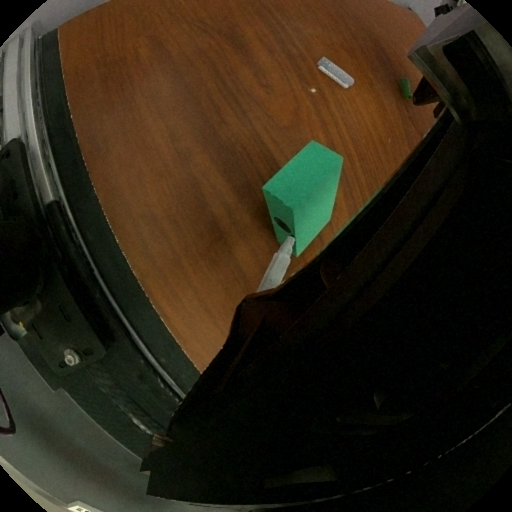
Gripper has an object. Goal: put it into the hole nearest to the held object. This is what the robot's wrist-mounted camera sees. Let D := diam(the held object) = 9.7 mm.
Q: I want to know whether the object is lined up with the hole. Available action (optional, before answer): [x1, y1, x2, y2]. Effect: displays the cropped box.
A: [230, 180, 350, 300]
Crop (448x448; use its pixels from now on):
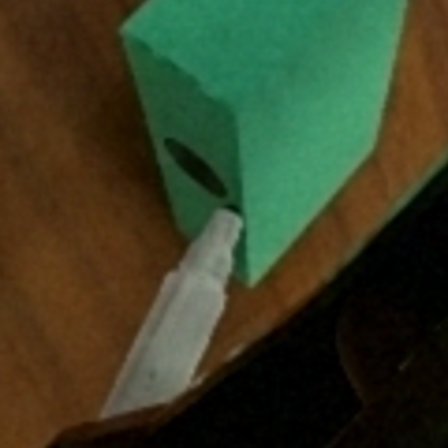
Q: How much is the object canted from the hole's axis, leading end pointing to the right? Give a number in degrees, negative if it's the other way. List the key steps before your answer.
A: Leading end at (234, 205)
30 mm back along its center line: (156, 373)
If it were straight, that would be at (105, 344)
The difference has a component of 54.1 px to the right
At about 6.62 px/mm, that's 54.1 / 6.62 = 8.2 mm
Its rear end leans asin(8.2 / 30) = 16° that way, so its leading end points to the left
Answer: -16
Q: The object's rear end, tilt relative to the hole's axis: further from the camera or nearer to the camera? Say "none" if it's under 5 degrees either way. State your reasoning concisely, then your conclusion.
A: If it were straight, the object would be seen about 75° from end-on
It's seen about 64° from end-on
Its rear end leans 75 - 64 = 11° nearer to the camera, so its leading end points further from the camera
Answer: nearer
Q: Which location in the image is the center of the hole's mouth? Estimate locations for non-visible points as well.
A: (195, 167)
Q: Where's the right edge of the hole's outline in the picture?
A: (222, 192)
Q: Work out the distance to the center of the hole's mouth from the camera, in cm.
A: 14.4 cm
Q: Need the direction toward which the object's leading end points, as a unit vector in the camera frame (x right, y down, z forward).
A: [0.43, -0.85, 0.29]
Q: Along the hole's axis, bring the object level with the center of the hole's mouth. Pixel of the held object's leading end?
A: (244, 194)
